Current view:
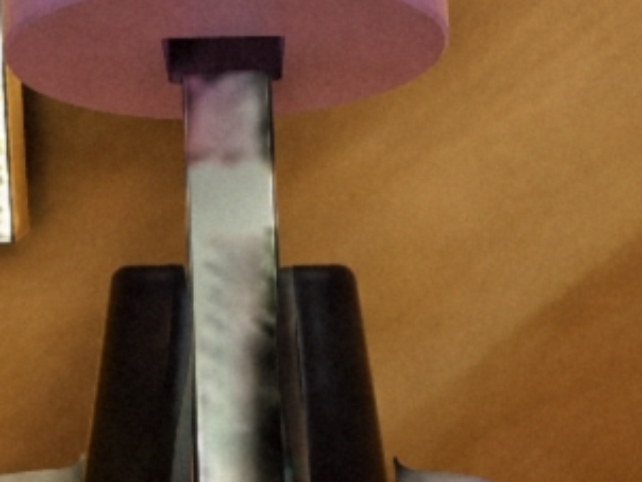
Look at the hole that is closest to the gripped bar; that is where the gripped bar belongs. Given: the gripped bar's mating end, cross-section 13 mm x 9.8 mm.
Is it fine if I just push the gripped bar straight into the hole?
Not yet. Tilt the gripped bar's rear end 2° away from the viewer, pivoting on its leading end. Move the gripped bar 5.9 mm toward the viewer. Then slide it straight in.
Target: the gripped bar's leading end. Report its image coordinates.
[227, 89]
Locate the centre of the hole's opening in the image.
[224, 60]
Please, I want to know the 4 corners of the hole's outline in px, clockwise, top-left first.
[160, 38], [285, 33], [281, 80], [169, 84]
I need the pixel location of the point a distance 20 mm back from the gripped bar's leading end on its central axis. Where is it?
[231, 268]
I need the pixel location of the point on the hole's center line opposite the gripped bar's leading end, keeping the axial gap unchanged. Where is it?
[224, 72]
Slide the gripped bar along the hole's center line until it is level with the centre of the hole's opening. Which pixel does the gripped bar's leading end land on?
[227, 77]
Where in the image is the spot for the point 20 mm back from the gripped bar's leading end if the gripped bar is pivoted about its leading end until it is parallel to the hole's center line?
[233, 269]
